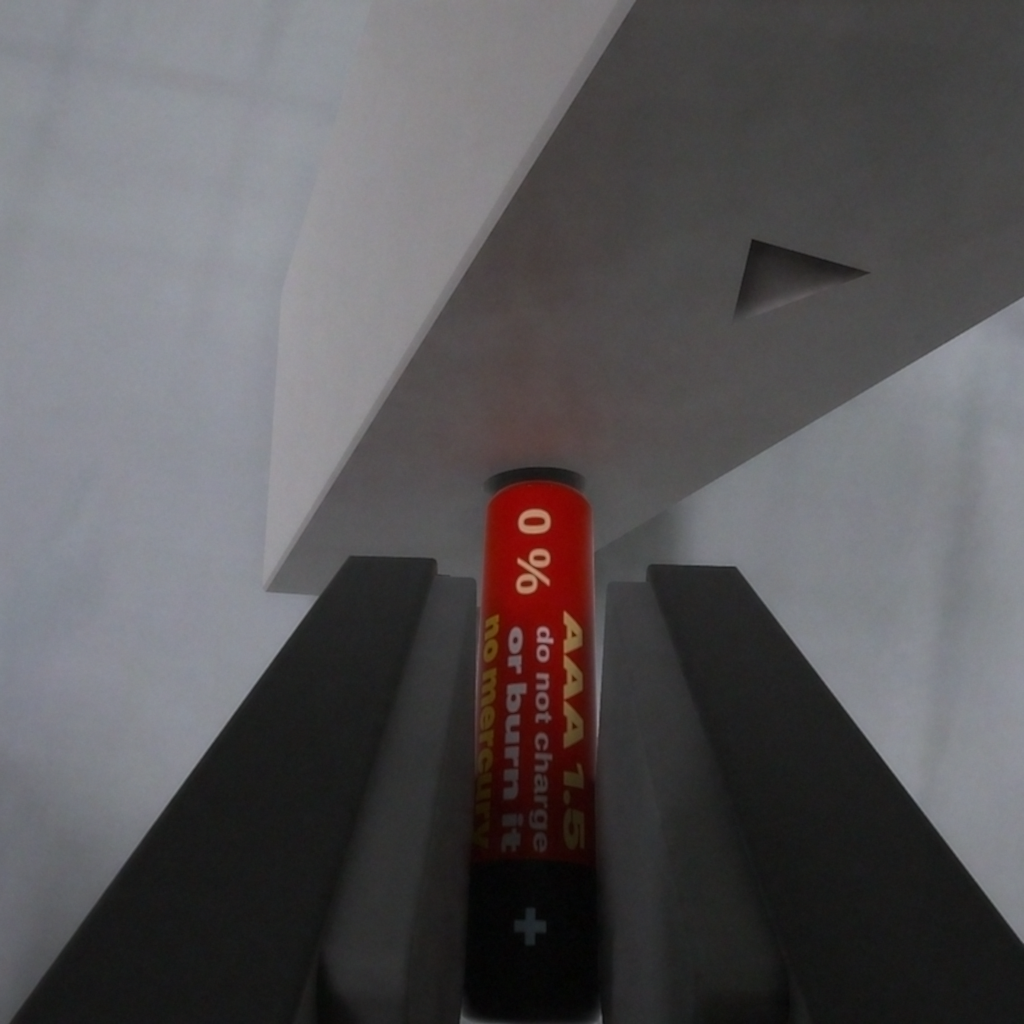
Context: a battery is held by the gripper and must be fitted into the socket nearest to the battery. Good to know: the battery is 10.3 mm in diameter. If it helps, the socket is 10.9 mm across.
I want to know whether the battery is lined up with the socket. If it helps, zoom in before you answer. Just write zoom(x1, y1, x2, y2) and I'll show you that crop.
zoom(280, 310, 880, 910)
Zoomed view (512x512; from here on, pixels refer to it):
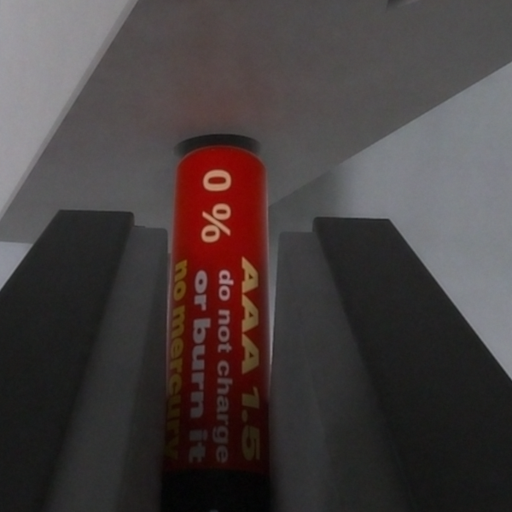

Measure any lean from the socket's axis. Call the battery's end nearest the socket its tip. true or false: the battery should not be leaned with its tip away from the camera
true

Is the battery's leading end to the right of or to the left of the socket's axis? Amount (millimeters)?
0.4 mm right

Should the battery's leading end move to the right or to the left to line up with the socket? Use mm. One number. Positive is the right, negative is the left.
-0.4

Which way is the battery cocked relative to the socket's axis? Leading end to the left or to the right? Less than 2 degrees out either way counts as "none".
right

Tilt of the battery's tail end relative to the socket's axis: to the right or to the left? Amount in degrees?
3 degrees left

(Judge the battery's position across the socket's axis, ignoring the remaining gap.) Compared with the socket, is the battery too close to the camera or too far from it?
Too close

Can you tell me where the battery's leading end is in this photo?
(221, 165)

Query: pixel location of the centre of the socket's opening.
(217, 151)

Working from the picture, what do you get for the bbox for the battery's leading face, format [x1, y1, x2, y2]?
[176, 140, 266, 188]

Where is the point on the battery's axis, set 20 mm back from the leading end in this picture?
(218, 335)

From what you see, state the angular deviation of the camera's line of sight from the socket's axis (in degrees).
69

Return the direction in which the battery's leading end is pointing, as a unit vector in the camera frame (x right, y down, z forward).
[0.03, -0.85, 0.53]

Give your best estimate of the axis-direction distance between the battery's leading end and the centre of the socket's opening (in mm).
2.9

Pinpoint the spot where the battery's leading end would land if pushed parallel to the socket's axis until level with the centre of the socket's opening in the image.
(220, 142)

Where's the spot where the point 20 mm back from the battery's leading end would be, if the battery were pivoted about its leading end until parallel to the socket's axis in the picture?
(230, 344)
